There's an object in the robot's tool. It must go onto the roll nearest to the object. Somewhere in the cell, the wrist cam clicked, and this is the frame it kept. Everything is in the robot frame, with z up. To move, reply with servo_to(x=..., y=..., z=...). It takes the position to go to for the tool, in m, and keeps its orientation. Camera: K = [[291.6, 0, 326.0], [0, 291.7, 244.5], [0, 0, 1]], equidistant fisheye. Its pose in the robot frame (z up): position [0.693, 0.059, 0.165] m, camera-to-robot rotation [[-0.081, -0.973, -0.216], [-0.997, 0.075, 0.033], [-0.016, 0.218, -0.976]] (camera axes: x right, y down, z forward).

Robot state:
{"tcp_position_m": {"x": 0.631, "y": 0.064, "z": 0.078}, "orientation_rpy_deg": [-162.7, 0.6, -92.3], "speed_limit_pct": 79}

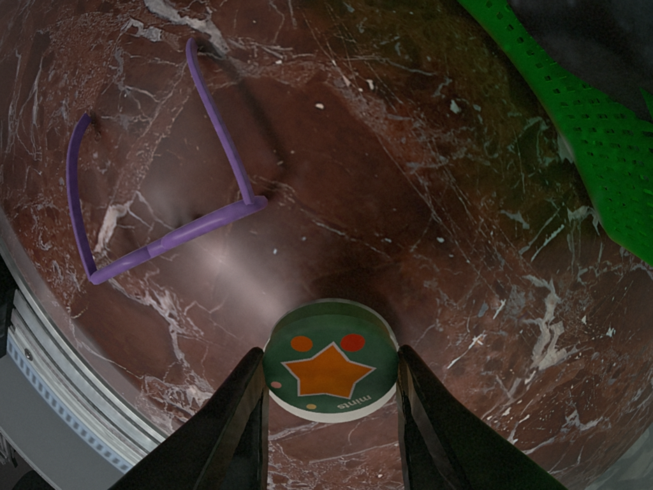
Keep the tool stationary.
servo_to(x=0.631, y=0.064, z=0.078)
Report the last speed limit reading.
79%
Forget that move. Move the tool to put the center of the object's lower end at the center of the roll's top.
servo_to(x=0.600, y=0.066, z=0.055)
